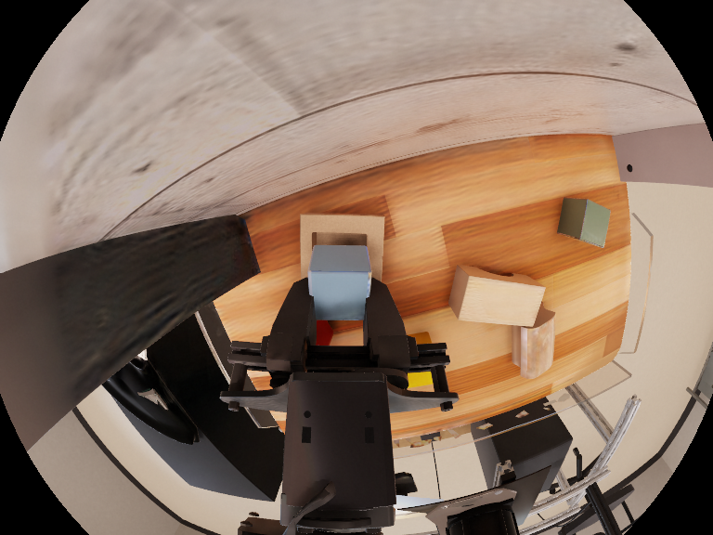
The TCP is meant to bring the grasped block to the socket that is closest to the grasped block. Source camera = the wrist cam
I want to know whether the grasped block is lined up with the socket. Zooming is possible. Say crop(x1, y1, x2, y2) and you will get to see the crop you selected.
crop(270, 190, 410, 330)
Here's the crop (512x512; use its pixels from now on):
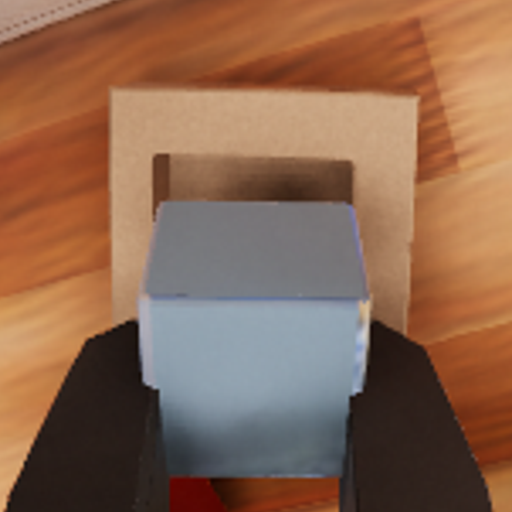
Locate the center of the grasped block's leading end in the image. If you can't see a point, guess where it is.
(255,284)
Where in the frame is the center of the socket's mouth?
(250,256)
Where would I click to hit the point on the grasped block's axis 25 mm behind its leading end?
(254,377)
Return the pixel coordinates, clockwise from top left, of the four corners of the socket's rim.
(152,152), (354,159), (347,357), (154,345)
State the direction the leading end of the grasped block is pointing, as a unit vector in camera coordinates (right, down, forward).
[-0.05, -0.50, 0.87]
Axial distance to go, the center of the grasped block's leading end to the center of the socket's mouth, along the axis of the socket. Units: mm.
15.0 mm
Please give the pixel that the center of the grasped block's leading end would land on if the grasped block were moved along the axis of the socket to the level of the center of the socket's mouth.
(268,262)
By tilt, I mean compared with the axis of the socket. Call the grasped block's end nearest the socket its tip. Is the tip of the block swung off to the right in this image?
No.
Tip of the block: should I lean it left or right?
Right.
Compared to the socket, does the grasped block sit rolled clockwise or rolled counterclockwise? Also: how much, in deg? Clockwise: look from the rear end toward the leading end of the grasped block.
Clockwise, 1°
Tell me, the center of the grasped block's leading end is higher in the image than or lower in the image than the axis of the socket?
Lower
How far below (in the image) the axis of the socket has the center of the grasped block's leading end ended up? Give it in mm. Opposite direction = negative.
1.0
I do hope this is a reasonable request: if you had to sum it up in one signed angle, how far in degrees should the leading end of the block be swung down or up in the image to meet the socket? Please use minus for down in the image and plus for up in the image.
-15°
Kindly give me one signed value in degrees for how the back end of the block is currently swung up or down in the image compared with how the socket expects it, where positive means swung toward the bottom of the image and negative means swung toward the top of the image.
+15°
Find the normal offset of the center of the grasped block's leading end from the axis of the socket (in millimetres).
3.3 mm
